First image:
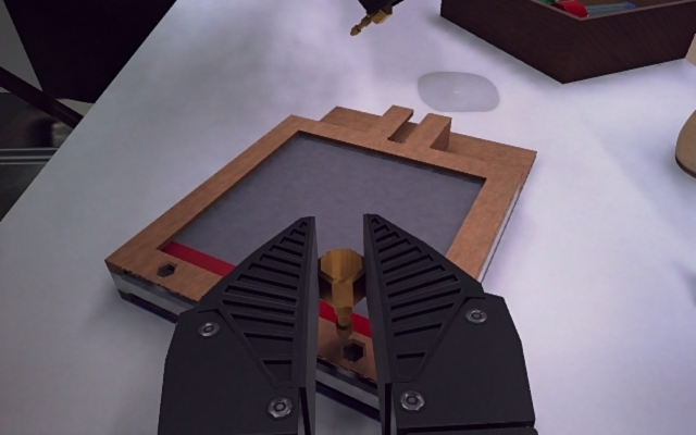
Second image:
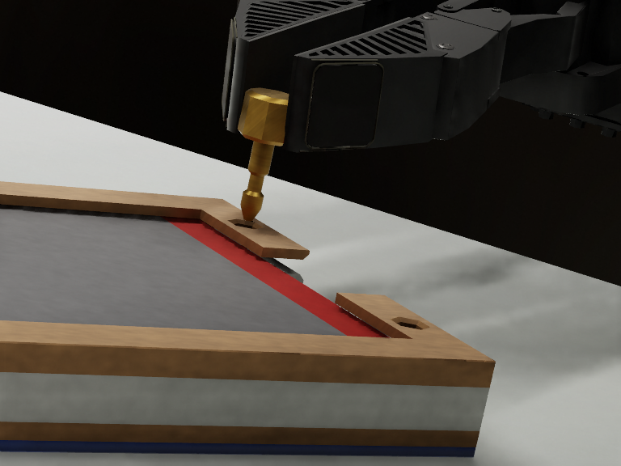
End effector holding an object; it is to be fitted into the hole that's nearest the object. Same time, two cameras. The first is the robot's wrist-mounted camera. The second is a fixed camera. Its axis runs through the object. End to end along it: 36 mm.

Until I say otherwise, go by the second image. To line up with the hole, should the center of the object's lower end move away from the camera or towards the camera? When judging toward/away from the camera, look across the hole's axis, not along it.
Away
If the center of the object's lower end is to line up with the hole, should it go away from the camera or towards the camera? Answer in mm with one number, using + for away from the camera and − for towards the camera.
4.8
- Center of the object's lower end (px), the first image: (344, 337)
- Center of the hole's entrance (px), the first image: (353, 350)
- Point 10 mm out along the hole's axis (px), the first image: (353, 332)
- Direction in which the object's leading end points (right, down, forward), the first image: [0.03, 0.78, 0.63]
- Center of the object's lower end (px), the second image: (247, 220)
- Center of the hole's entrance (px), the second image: (245, 224)
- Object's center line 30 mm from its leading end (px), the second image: (269, 116)
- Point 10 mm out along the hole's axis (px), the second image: (252, 189)
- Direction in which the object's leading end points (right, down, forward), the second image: [-0.21, 0.95, 0.22]
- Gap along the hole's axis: 2.2 mm
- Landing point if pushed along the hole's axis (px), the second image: (246, 228)
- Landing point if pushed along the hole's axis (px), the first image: (345, 341)
